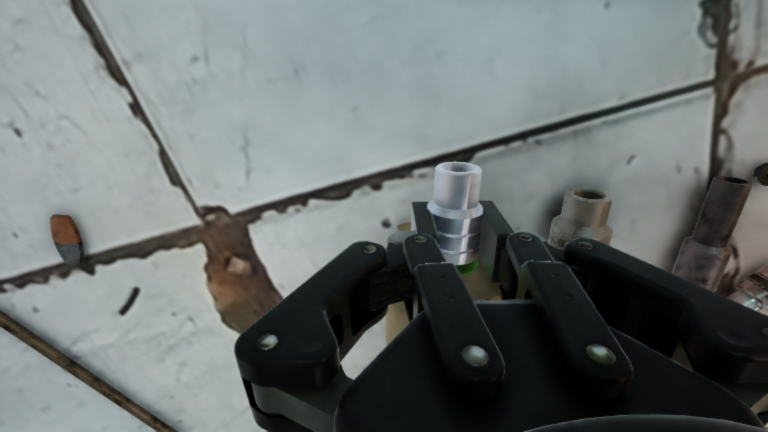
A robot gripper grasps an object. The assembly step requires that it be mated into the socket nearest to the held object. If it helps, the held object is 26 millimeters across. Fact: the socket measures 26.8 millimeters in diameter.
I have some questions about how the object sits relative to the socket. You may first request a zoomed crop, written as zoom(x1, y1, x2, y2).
zoom(350, 130, 540, 320)
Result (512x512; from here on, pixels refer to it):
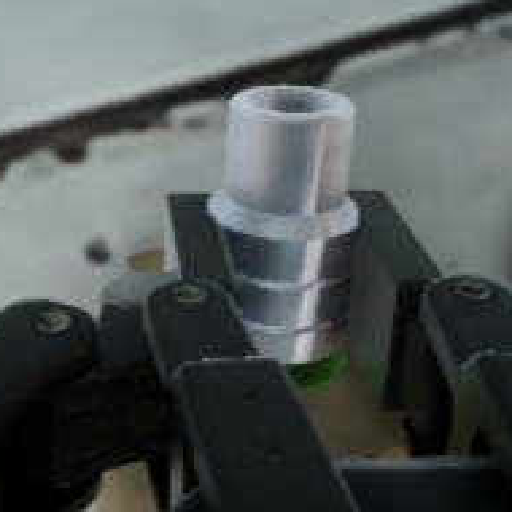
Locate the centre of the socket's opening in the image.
x=269, y=348
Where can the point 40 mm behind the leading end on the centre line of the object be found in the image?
x=290, y=113
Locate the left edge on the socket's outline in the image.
x=196, y=341
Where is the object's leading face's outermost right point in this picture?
x=347, y=336
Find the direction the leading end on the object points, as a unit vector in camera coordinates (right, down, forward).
[0.00, 0.92, 0.40]
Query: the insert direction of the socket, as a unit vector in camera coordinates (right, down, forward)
[0.01, 0.91, 0.40]
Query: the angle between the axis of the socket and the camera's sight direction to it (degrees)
60°
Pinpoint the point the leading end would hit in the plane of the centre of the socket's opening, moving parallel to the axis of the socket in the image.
x=271, y=356
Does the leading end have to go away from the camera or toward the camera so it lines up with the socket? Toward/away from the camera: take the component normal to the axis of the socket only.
Away
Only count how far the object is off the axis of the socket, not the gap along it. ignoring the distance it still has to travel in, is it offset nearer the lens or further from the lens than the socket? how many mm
nearer the lens, 2.8 mm
